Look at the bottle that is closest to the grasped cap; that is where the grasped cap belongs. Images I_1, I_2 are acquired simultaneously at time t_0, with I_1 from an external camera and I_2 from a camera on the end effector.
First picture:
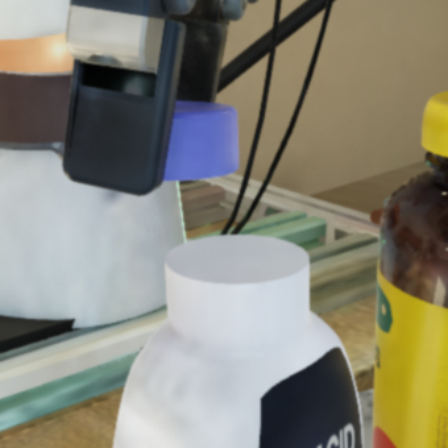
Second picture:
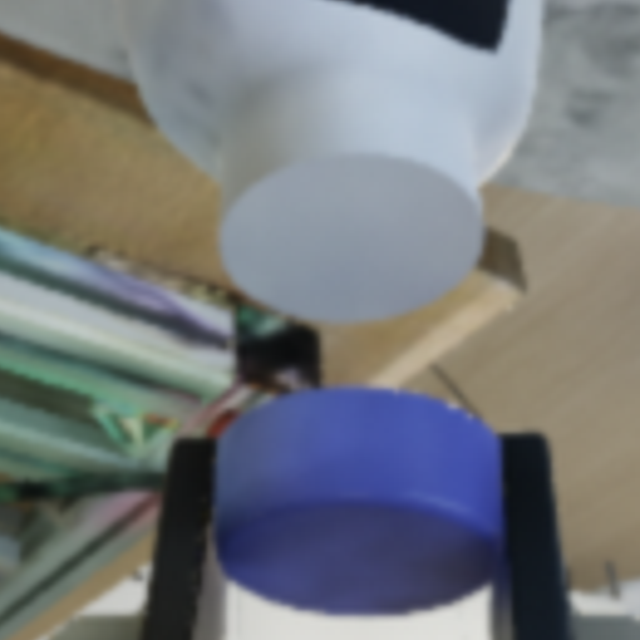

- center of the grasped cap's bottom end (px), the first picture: [157, 167]
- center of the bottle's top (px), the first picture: [236, 256]
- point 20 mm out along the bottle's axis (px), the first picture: [234, 177]
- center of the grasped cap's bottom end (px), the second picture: [361, 463]
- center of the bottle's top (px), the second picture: [352, 246]
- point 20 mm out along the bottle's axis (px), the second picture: [363, 376]
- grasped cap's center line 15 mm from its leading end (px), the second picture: [359, 565]
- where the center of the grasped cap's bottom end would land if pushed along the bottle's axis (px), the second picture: [350, 330]
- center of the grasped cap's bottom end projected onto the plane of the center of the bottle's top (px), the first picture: [162, 251]

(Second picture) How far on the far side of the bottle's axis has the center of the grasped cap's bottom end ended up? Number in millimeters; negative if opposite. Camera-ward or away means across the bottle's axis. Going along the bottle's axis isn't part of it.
19.5

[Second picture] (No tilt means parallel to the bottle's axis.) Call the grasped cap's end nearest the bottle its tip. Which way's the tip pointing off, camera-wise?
Away from the camera.

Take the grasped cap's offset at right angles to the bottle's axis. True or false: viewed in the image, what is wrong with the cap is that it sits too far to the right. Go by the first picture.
False
